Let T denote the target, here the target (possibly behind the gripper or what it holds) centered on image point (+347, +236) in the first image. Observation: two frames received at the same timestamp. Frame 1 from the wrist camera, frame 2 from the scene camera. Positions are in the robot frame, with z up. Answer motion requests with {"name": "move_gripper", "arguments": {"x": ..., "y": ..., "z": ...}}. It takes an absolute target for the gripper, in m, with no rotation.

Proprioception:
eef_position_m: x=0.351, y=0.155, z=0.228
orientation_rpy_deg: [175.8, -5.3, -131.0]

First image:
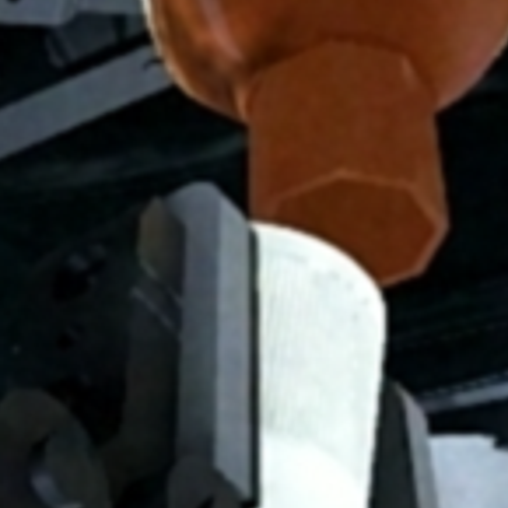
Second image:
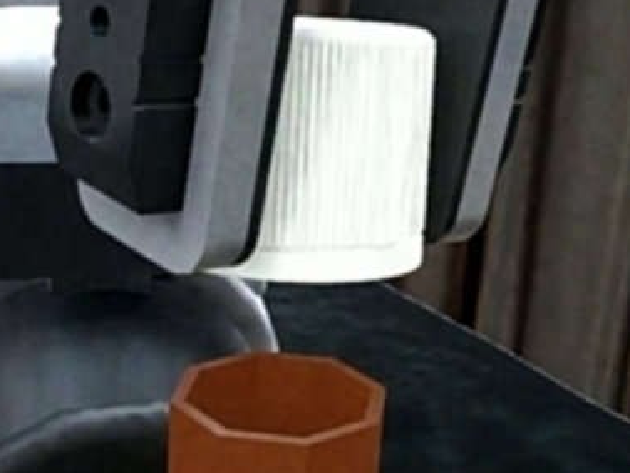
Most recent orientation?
[175.8, -5.3, -131.0]
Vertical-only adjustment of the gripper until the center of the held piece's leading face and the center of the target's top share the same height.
{"name": "move_gripper", "arguments": {"x": 0.351, "y": 0.155, "z": 0.216}}
